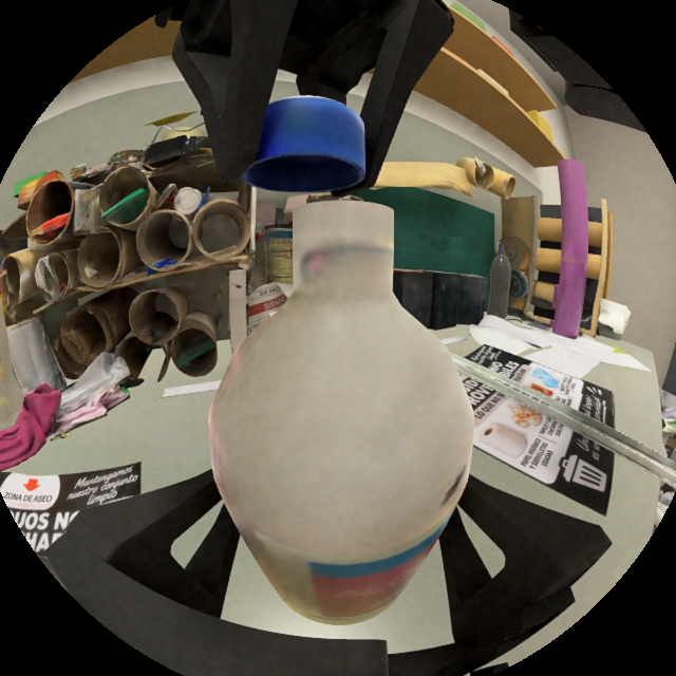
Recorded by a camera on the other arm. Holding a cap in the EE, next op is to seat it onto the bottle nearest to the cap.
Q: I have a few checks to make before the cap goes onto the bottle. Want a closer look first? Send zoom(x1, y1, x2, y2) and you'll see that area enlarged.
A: zoom(80, 0, 440, 360)
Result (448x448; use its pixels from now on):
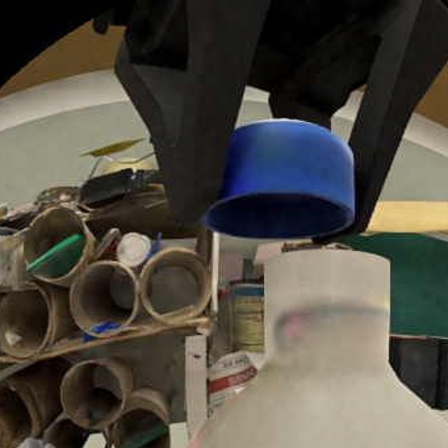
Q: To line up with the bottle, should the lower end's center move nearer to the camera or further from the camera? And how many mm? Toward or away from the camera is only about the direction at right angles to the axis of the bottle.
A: 3 mm further
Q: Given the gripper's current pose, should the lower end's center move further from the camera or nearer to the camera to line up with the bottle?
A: Further
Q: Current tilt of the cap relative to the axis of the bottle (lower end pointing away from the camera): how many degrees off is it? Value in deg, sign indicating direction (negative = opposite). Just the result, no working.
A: -1
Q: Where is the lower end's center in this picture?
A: (277, 220)
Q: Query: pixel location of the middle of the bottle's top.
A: (327, 262)
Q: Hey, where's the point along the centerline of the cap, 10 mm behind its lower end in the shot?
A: (278, 175)
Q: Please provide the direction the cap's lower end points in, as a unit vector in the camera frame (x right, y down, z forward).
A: [-0.01, 0.96, 0.28]
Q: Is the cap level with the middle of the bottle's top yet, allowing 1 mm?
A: No
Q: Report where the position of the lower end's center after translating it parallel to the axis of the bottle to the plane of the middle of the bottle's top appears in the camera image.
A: (276, 260)
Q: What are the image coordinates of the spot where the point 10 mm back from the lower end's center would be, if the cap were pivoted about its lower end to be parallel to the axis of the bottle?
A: (278, 174)
